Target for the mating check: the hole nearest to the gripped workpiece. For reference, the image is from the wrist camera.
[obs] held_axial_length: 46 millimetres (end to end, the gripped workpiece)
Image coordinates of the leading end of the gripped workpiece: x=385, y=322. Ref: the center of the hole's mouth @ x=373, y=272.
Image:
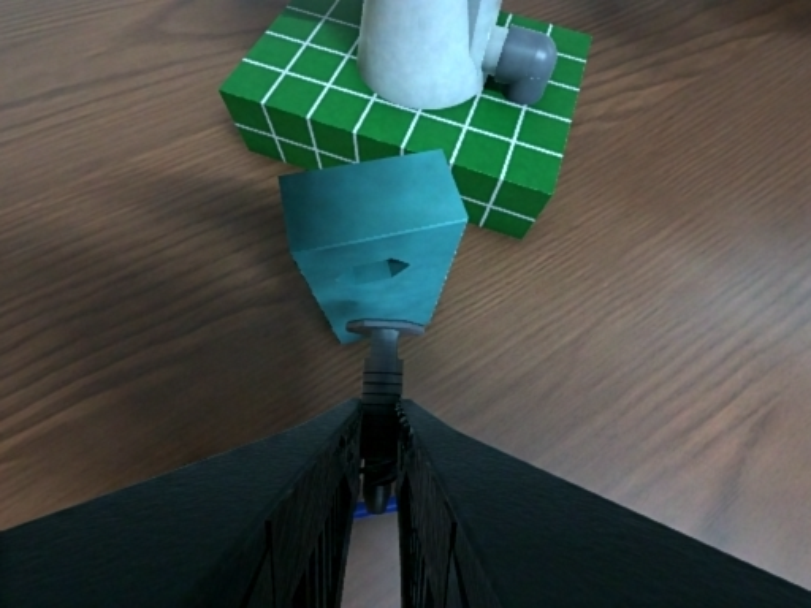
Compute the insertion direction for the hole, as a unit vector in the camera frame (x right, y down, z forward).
[-0.25, -0.91, 0.33]

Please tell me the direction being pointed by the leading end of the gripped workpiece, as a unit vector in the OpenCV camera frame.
[0.03, -0.96, 0.27]

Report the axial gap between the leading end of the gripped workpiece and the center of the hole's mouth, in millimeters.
20

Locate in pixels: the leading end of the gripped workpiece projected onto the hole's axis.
x=387, y=330

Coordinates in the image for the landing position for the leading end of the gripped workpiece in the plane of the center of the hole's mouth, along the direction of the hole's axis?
x=370, y=260

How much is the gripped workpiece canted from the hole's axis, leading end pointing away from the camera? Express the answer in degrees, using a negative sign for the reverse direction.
-4

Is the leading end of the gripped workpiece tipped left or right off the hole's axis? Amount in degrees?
17° right

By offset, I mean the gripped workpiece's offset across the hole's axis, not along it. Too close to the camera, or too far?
Too close.

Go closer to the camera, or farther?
Farther.
